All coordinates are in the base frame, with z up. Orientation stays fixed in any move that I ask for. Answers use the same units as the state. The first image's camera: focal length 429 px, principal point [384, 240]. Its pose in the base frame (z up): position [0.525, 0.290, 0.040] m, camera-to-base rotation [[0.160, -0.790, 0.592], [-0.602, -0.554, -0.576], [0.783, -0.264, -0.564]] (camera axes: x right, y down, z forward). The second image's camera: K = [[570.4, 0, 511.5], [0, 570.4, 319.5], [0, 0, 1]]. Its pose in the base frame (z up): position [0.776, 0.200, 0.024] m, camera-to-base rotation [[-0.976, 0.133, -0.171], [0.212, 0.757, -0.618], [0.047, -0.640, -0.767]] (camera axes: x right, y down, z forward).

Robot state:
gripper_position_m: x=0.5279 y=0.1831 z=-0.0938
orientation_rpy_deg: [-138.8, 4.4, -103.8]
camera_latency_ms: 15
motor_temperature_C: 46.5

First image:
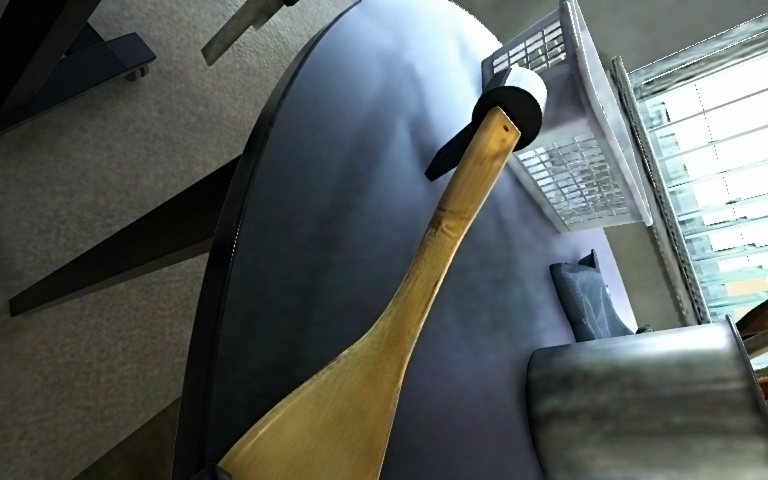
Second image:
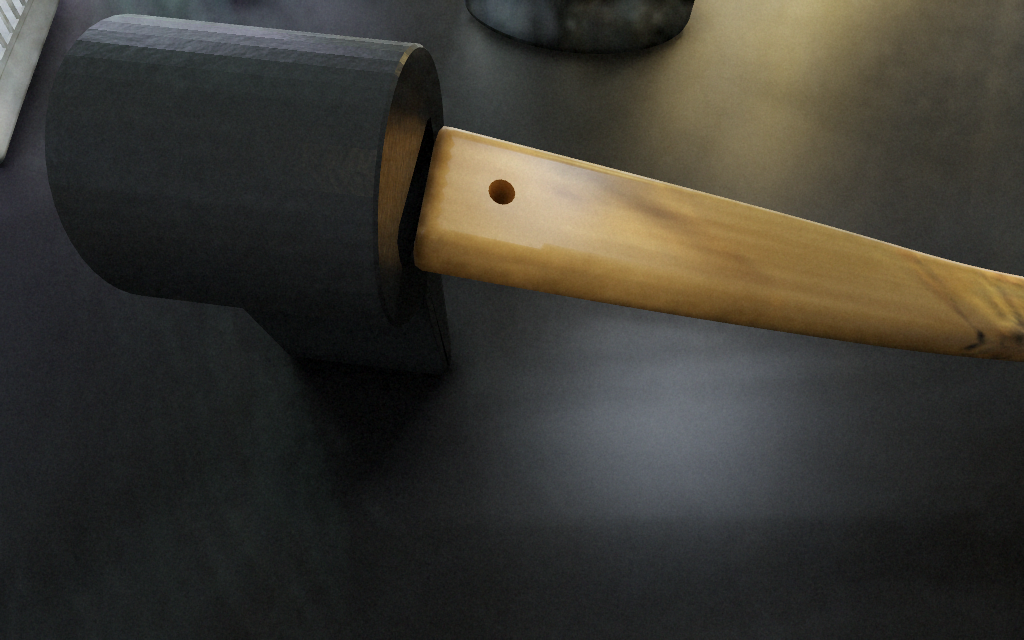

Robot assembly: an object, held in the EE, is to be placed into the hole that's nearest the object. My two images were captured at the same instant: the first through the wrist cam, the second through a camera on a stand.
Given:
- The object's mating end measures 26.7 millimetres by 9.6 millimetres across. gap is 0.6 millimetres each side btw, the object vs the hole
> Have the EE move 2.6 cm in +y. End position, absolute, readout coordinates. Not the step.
x=0.5279 y=0.2091 z=-0.0938
